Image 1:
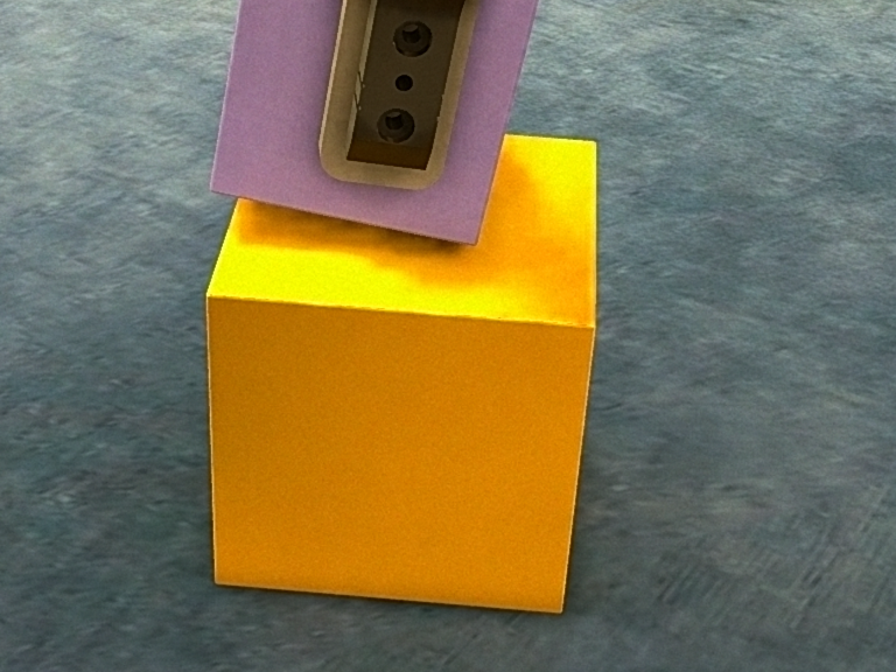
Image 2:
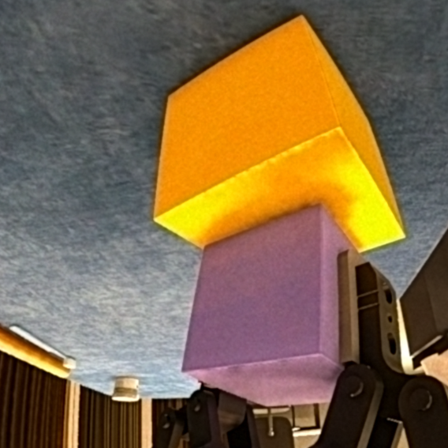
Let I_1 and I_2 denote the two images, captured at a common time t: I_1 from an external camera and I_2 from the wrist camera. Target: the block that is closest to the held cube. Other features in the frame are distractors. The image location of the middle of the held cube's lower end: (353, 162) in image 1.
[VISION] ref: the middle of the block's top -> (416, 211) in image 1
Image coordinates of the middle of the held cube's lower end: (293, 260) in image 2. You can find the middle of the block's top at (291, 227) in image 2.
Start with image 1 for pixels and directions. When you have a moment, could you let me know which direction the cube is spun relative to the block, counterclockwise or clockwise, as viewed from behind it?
Counterclockwise
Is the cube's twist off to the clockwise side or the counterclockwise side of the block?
counterclockwise
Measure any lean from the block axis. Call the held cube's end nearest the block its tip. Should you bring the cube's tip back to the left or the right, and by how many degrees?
The right, 9°
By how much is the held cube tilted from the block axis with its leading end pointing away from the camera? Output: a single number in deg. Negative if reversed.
-4
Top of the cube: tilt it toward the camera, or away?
Toward
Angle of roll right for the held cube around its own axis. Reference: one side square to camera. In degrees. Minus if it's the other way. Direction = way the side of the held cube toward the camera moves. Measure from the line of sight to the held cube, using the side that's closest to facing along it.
1
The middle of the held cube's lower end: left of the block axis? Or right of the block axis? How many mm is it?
12.5 mm left
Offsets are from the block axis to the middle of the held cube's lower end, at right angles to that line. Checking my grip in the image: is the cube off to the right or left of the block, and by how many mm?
Left, 12.5 mm
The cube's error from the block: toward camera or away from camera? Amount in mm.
Away from camera, 7.9 mm.
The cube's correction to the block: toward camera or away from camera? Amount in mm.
Toward camera, 7.9 mm.
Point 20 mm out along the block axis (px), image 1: (420, 119)
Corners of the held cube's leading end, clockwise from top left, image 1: (243, 86), (480, 136), (476, 247), (208, 192)
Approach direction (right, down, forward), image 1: [-0.05, 0.82, 0.57]
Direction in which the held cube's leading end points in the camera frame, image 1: [-0.21, 0.84, 0.50]
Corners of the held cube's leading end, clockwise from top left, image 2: (203, 245), (321, 201), (376, 275), (274, 300)
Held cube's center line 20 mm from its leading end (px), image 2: (291, 307)
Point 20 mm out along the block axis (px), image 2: (297, 277)
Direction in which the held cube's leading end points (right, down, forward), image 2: [0.10, -0.87, 0.49]
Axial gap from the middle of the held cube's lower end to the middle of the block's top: 5.7 mm
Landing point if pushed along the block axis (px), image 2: (292, 247)
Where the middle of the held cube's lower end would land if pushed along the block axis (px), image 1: (353, 188)
